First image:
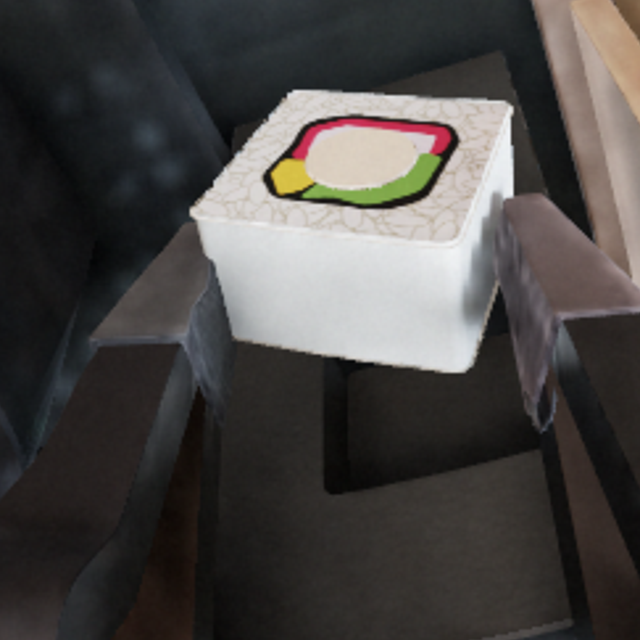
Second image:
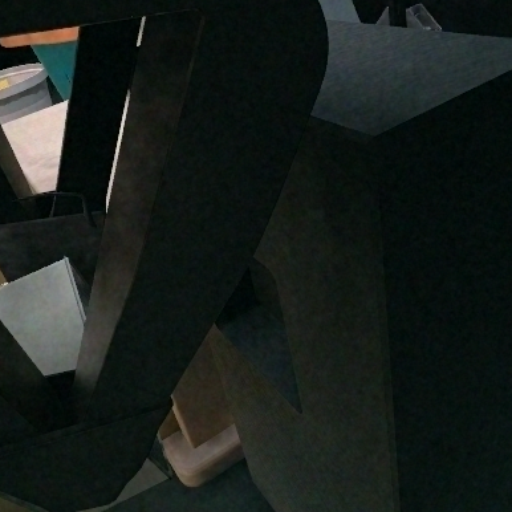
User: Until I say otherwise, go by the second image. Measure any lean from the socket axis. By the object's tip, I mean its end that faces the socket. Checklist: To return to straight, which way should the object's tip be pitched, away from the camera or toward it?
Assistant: The tip should be pitched 12° away from the camera.
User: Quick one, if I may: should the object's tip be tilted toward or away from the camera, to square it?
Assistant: Away
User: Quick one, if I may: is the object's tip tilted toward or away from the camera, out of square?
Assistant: Toward
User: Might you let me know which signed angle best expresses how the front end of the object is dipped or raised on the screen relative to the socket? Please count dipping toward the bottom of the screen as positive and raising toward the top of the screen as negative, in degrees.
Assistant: +4°
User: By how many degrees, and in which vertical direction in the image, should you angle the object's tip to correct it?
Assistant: 4° up
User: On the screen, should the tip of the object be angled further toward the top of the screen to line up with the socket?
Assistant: Yes
